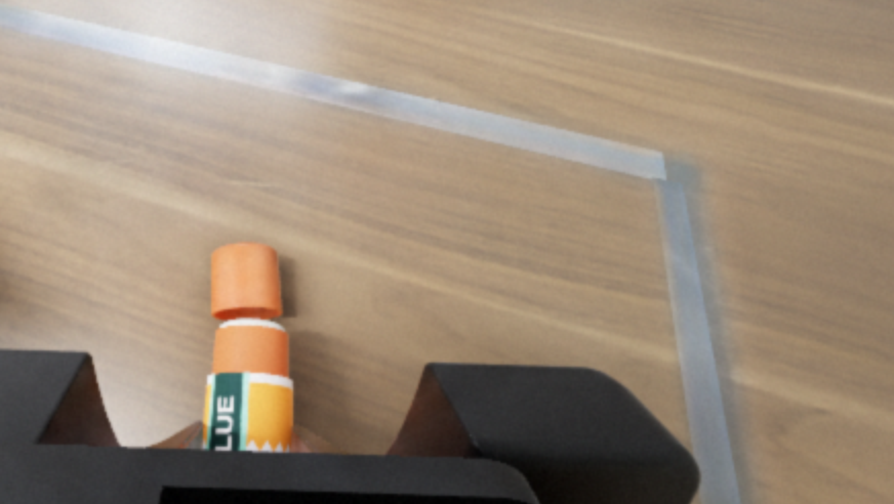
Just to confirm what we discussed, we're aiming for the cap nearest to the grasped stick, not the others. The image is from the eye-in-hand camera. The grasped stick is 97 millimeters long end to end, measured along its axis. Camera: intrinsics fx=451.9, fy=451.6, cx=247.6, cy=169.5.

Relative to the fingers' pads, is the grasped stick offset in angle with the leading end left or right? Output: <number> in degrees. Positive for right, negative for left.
1
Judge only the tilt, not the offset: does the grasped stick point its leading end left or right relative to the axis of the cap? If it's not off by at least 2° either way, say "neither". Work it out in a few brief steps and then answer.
Leading end at [252, 327]
30 mm back along its center line: [247, 426]
If it were straight, that would be at [255, 427]
The difference has a component of 7.8 px left
At about 3.22 px/mm, that's 7.8 / 3.22 = 2.4 mm
Its rear end leans asin(2.4 / 30) = 5° that way, so its leading end points right
Answer: right
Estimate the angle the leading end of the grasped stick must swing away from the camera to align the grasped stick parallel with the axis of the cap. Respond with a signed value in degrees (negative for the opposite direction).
-5
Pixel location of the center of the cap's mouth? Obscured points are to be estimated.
[246, 314]
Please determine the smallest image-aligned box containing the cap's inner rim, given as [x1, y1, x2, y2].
[214, 307, 279, 320]
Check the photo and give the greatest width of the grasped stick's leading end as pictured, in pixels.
66 px
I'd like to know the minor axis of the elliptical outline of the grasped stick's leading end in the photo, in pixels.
17 px
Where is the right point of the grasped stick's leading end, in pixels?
[285, 328]
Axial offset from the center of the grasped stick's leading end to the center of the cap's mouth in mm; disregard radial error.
7.6 mm
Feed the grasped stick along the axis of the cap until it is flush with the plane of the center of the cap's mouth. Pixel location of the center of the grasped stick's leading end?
[251, 304]
